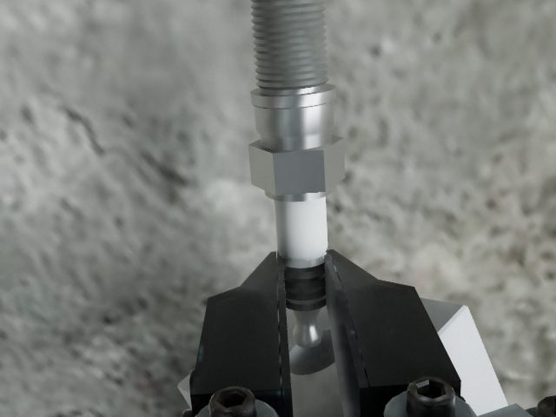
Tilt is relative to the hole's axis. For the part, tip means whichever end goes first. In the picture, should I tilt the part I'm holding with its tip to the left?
No
